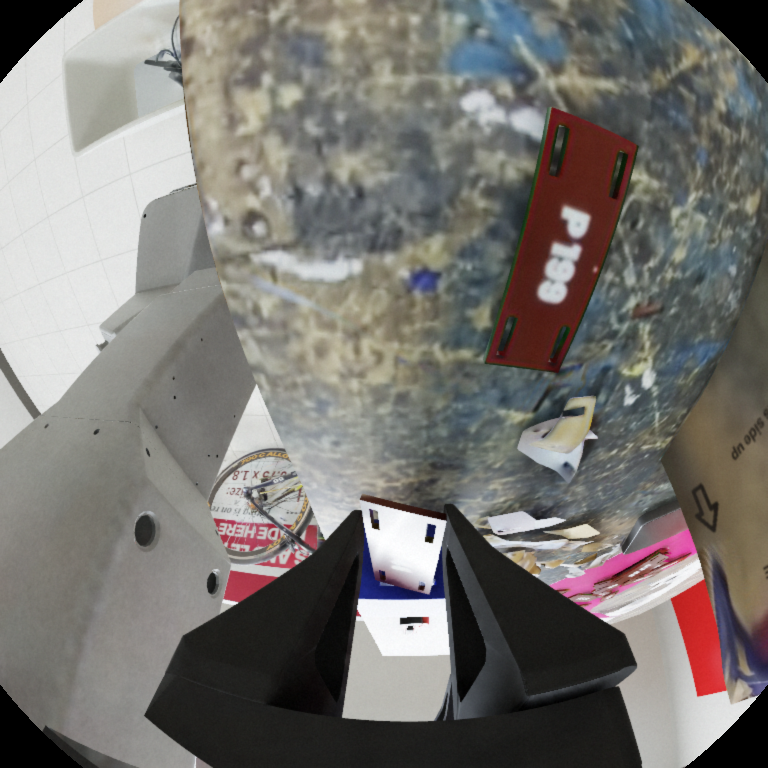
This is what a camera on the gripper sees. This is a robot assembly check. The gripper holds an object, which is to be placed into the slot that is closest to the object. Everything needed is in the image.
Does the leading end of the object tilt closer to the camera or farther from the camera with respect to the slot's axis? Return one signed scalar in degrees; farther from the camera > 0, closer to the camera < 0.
-3
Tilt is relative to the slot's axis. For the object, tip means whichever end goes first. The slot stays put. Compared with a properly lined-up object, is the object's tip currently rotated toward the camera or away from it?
The tip is rotated 3° toward the camera.
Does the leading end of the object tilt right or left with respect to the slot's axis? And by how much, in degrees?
Right, 1°
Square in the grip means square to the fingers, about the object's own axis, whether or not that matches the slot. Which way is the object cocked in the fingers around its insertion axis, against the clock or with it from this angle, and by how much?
With the clock, 16°
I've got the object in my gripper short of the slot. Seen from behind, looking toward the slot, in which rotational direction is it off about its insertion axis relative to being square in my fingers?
Clockwise
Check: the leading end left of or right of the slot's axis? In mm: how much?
Left, 2.6 mm
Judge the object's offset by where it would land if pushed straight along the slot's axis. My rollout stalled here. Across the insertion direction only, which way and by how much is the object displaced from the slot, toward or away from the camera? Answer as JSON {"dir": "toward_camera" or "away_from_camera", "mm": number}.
{"dir": "toward_camera", "mm": 2.4}
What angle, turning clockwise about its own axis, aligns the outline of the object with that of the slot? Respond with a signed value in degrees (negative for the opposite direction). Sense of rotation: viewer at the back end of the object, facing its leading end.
-17
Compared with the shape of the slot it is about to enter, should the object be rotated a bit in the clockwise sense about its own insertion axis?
No
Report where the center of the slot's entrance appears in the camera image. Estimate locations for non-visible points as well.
(407, 582)
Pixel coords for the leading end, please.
(402, 585)
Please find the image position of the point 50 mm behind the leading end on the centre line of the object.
(403, 546)
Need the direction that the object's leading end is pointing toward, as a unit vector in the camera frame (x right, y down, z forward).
[0.04, 0.79, 0.61]
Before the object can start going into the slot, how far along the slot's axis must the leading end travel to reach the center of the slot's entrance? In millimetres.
2.6 mm
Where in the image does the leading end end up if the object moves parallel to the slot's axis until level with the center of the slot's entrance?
(402, 586)
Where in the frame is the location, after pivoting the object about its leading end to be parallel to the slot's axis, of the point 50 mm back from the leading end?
(404, 551)
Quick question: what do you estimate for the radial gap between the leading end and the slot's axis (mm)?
3.5 mm
